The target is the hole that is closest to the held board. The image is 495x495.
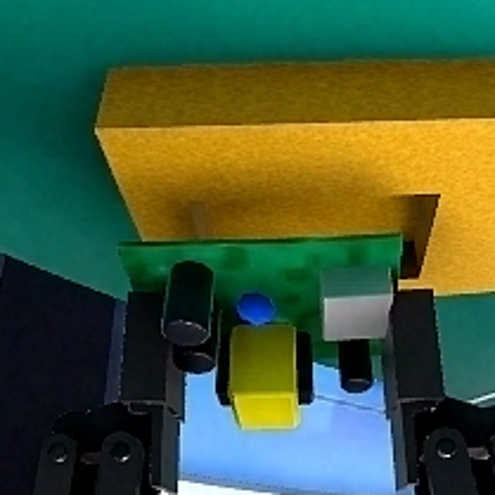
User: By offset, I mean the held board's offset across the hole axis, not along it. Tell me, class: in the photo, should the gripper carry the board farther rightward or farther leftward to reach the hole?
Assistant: It should carry it farther rightward.
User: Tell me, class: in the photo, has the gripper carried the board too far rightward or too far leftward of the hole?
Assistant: It has carried it too far leftward.
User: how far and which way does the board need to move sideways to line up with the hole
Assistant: 9.9 mm right
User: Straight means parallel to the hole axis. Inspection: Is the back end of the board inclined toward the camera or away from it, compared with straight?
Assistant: The back end is inclined 13° toward the camera.
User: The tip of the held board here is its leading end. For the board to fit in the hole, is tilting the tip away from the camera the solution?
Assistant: No
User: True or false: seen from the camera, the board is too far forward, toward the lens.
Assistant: True
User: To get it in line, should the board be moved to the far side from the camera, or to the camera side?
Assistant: To the far side from the camera, 10.5 mm.
